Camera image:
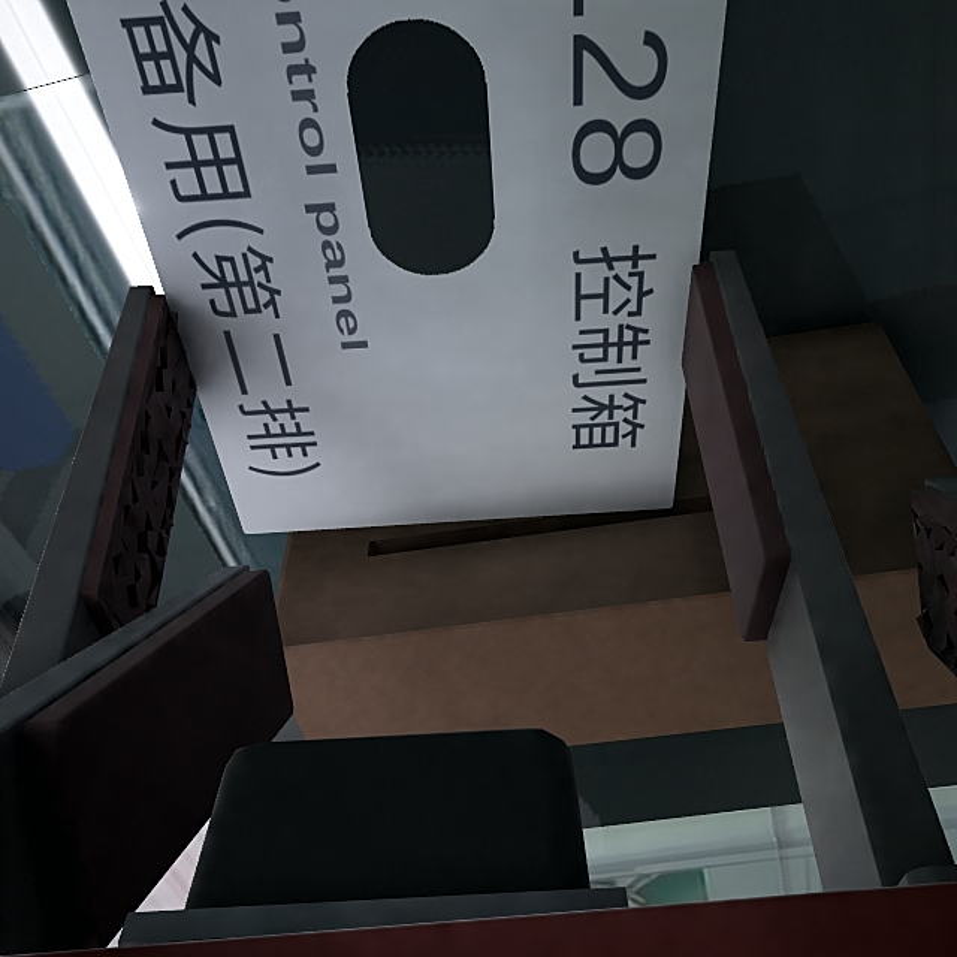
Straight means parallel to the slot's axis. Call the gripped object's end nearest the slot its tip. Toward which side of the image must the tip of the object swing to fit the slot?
Right
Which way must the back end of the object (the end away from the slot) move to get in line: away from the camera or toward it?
Away from the camera
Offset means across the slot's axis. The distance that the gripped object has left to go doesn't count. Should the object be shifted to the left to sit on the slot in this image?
No
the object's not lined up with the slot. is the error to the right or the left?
to the left
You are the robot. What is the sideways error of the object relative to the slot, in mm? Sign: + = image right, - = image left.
-22.8 mm
